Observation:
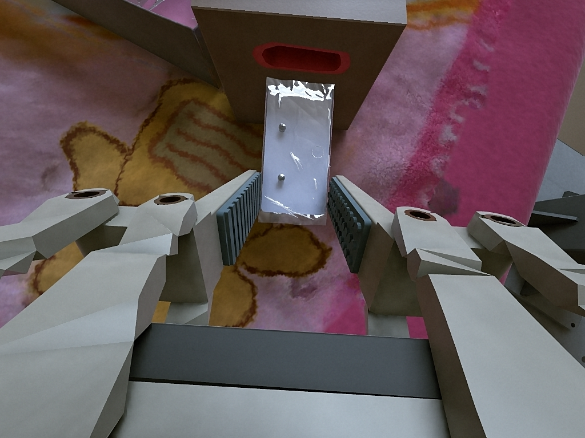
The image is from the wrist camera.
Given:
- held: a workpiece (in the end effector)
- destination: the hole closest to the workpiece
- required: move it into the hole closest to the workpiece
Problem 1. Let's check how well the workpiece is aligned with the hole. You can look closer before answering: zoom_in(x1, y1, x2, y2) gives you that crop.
zoom_in(190, 0, 470, 280)
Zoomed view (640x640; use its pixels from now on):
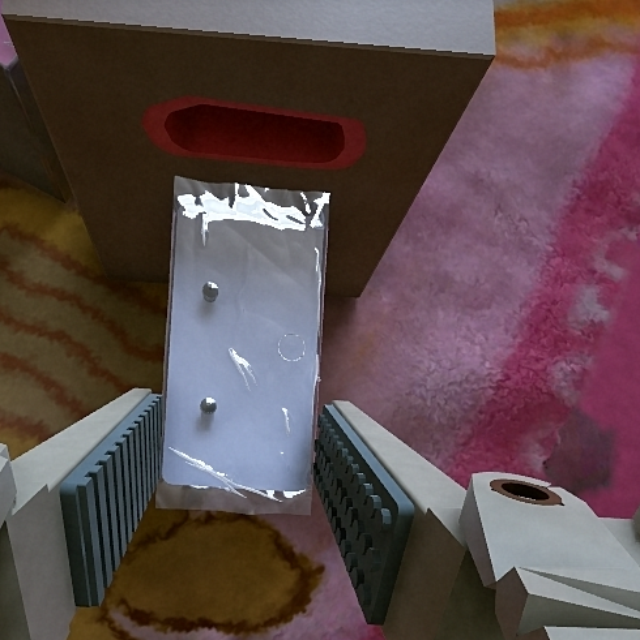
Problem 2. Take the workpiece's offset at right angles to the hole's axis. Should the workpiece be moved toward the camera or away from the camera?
toward the camera
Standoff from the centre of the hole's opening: 0.56 cm
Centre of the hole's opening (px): [256, 135]
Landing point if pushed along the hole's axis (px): [253, 164]
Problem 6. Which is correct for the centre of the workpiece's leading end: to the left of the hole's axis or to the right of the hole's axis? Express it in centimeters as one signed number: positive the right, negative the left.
-0.03
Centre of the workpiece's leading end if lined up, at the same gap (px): [255, 156]
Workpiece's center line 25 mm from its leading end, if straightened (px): [250, 279]
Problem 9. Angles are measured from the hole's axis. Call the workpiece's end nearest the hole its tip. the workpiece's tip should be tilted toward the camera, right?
no
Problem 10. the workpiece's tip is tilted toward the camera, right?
yes
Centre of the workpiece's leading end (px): [253, 184]
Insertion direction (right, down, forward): [0.04, -0.99, 0.13]
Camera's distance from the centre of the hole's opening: 12.7 cm
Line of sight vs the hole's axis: 41.3°
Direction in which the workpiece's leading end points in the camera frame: [0.06, -1.00, 0.00]
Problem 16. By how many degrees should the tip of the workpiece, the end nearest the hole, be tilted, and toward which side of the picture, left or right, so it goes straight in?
1.7° to the left
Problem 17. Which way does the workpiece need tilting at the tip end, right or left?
Left
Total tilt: 7.3°
